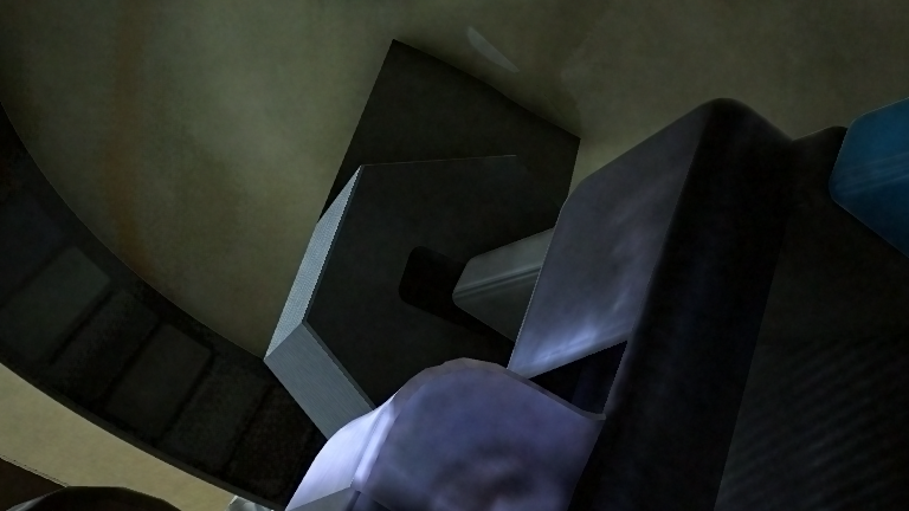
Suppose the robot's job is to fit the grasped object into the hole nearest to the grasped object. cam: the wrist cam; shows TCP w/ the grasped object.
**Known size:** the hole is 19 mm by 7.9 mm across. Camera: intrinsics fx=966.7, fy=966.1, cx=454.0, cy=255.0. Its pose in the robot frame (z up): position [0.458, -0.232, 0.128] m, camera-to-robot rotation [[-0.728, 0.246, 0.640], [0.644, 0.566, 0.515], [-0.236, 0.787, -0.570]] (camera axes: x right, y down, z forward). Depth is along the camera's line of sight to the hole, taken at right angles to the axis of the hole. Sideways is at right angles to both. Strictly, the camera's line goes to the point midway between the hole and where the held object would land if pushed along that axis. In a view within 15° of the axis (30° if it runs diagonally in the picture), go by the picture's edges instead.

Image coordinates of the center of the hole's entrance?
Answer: (472, 299)
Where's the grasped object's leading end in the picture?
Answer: (515, 314)
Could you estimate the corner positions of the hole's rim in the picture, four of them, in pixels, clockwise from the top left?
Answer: (414, 241), (546, 299), (531, 355), (394, 298)
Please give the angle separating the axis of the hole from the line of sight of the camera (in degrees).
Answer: 27
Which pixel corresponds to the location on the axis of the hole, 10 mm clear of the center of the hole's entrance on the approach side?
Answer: (505, 278)
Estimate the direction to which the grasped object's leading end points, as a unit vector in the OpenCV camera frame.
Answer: [-0.40, 0.16, 0.90]
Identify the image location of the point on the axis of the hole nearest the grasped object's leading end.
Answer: (478, 295)
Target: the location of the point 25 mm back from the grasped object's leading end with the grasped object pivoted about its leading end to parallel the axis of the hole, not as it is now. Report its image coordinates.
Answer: (617, 258)
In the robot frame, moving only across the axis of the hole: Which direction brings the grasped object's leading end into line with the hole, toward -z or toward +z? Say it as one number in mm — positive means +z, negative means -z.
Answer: -0.2
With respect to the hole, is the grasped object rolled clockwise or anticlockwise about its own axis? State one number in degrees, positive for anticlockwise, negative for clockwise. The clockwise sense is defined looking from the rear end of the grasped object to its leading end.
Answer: -7
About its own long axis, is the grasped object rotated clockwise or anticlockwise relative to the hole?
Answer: Clockwise
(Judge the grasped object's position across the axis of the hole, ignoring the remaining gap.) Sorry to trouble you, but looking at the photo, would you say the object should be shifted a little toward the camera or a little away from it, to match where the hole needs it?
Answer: toward
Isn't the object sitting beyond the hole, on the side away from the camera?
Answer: Yes
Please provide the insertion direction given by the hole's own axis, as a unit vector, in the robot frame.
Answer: [0.90, 0.39, -0.20]
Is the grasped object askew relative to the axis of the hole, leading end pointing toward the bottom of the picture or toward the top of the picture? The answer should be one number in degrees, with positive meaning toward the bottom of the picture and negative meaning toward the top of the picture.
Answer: -8
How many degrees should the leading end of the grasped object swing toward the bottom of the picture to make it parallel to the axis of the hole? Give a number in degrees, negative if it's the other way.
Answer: 8
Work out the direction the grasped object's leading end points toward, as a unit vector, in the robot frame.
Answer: [0.91, 0.29, -0.30]
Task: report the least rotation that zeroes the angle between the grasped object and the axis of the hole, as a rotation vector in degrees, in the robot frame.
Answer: [3, -5, 5]
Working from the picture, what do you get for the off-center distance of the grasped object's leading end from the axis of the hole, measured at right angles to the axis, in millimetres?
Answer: 5.4
